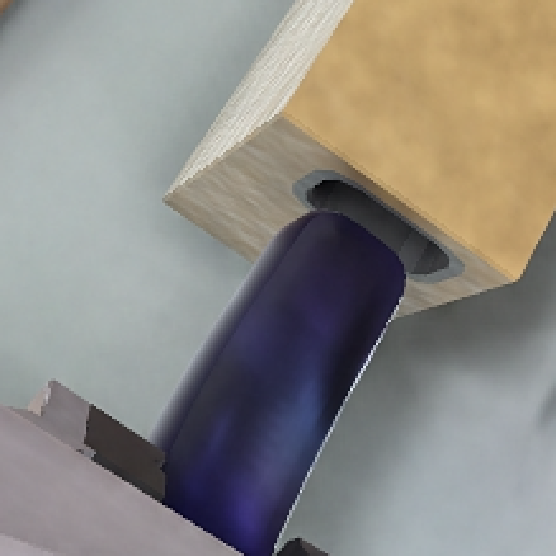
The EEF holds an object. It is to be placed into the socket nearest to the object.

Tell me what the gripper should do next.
Tilt the object's back end 3.5 degrees to the far side, pivoting on its leading end. Move the object 2 mm right. Then slide it straight in.

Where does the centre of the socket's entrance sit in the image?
(376, 228)

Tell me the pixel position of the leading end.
(355, 235)

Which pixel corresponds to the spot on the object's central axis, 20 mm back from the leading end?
(276, 372)

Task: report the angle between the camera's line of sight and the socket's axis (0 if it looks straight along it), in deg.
69.8

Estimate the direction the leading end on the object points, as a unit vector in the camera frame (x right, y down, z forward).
[0.43, -0.75, 0.50]

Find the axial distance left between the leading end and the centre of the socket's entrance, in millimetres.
2

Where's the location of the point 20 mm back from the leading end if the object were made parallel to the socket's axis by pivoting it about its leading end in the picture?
(273, 374)

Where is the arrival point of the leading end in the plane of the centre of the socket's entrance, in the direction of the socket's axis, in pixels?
(364, 221)
